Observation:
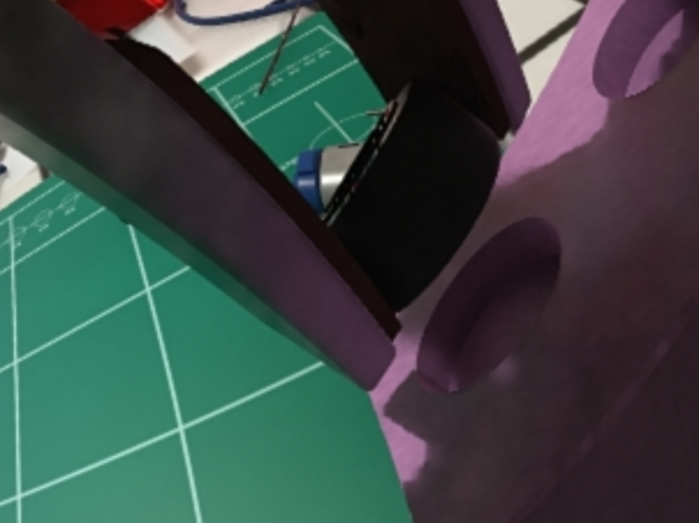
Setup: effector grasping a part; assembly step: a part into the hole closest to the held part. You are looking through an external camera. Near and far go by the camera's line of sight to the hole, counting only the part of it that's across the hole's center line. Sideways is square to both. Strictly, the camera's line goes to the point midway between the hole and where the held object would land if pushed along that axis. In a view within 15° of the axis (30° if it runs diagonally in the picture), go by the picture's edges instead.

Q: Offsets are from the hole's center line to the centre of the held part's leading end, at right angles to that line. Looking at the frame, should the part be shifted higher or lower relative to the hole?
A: Lower

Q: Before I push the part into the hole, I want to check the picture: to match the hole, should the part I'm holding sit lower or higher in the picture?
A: lower

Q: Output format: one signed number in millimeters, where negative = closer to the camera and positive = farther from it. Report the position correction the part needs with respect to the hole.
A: 6

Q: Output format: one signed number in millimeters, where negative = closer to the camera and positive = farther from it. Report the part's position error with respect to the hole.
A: -6

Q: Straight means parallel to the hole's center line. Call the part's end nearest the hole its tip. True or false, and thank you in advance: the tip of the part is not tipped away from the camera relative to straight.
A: True
